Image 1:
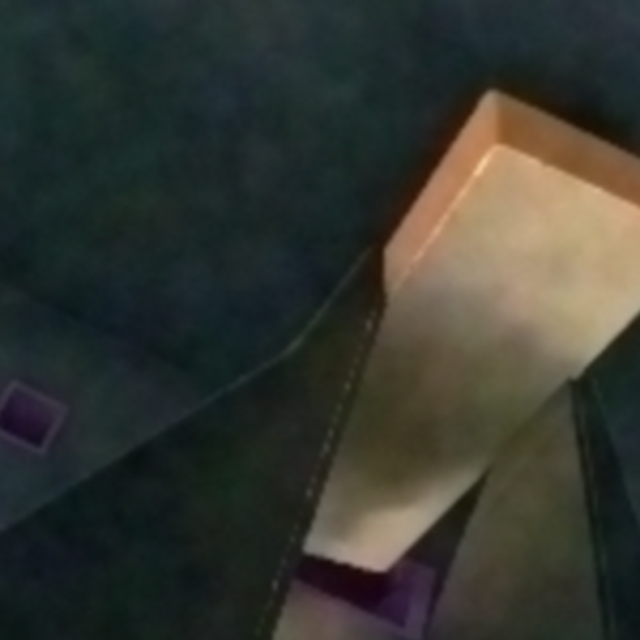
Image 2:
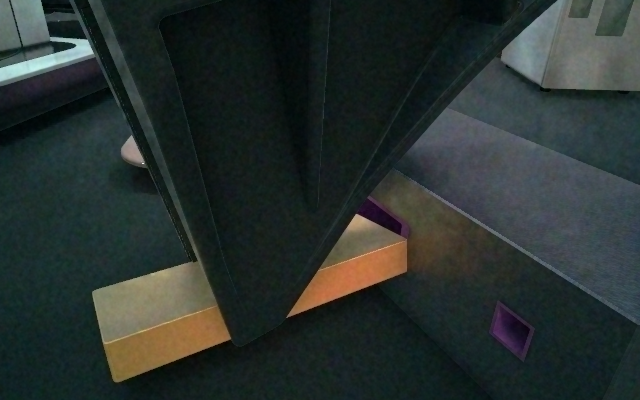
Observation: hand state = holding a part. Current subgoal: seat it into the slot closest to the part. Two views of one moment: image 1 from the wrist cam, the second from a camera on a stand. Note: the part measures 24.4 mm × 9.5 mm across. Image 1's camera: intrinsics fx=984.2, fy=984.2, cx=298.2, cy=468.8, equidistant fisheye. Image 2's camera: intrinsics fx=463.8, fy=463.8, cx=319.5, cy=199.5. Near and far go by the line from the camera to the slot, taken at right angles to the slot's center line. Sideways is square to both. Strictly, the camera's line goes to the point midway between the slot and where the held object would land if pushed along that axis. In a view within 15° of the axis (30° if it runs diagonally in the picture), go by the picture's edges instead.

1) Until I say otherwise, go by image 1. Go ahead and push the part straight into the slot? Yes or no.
No. Turn the part 11° clockwise, as seen from its tail end. Move the part 6.7 mm right and 1.4 mm to the near side. Then guide it straight in.
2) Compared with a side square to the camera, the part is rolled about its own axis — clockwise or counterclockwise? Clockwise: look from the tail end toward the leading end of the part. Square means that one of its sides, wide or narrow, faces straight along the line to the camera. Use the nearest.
Counterclockwise
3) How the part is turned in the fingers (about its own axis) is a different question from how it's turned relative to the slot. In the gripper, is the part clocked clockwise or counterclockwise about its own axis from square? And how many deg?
11° counterclockwise
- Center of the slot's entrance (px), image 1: [337, 564]
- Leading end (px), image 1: [311, 526]
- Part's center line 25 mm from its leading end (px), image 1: [383, 437]
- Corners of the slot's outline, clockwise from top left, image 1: [270, 499], [418, 569], [404, 628], [249, 558]
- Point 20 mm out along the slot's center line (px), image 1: [398, 501]
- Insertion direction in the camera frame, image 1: [-0.38, 0.50, 0.78]
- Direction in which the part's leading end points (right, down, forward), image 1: [-0.36, 0.51, 0.78]
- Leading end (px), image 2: [380, 240]
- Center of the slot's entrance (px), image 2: [372, 219]
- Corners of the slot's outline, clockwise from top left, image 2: [350, 185], [402, 224], [397, 257], [348, 215]
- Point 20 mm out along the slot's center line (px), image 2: [313, 236]
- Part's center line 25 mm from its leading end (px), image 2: [305, 265]
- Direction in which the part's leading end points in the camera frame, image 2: [0.86, -0.23, 0.45]
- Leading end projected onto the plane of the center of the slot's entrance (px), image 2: [383, 239]
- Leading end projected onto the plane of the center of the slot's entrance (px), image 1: [309, 528]
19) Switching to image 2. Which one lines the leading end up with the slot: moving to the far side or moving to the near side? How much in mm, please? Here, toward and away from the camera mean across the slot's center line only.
2.2 mm to the far side
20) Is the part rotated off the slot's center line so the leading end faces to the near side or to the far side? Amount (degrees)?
1° to the far side
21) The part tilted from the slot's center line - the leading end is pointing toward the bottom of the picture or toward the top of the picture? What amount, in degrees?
1° up
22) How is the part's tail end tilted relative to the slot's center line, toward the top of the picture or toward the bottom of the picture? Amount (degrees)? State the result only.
1° down
